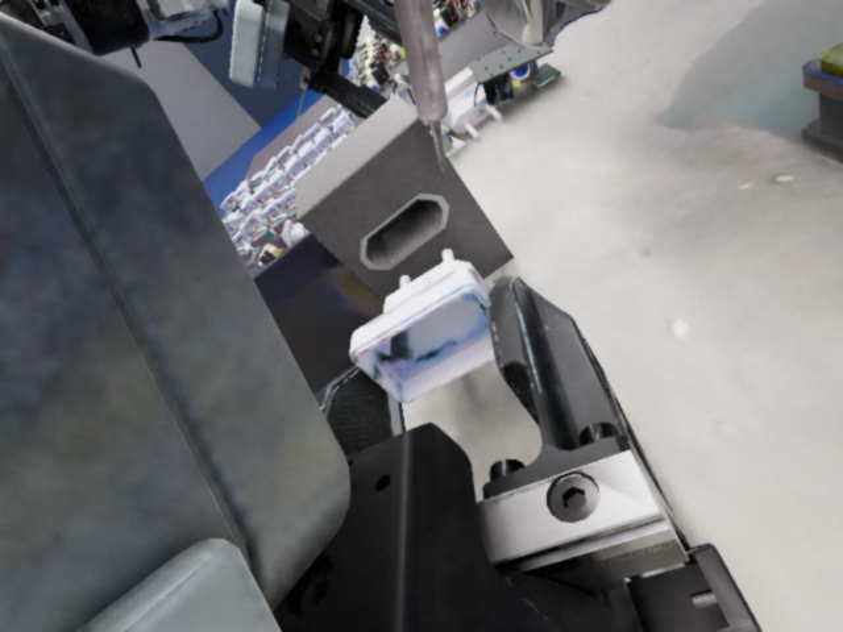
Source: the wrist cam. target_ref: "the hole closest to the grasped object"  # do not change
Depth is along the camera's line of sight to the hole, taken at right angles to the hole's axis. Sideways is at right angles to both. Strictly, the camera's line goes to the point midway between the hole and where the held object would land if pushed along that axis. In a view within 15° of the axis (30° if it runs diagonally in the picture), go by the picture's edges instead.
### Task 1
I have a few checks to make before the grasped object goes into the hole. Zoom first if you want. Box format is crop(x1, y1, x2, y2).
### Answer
crop(300, 190, 570, 460)
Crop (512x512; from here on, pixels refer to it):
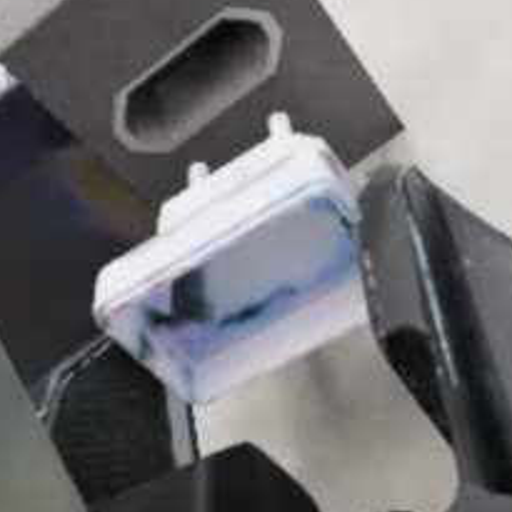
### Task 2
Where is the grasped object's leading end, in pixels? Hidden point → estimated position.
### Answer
(237, 141)
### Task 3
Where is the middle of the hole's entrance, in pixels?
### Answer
(196, 83)
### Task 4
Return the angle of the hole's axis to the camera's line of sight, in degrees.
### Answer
28 degrees
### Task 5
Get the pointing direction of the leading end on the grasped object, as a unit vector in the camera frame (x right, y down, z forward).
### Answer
[-0.05, -0.61, 0.79]
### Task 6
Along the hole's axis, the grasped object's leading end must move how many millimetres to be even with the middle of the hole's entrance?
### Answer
24 mm
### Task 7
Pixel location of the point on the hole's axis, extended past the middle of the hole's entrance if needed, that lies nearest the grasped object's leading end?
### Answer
(220, 135)
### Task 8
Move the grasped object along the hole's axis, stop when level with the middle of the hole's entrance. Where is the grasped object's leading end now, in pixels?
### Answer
(212, 89)
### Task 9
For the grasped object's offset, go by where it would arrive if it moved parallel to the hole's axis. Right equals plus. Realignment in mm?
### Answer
-3 mm
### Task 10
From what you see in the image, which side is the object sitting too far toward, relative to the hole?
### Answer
The right
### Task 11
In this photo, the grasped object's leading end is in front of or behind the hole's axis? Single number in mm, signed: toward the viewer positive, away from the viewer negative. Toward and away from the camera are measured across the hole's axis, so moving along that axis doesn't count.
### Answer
-3
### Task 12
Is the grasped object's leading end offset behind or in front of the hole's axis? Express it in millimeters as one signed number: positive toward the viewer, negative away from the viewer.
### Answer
-3
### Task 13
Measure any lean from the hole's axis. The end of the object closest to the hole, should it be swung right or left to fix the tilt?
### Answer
It should be swung left.
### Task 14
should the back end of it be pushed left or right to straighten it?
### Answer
right
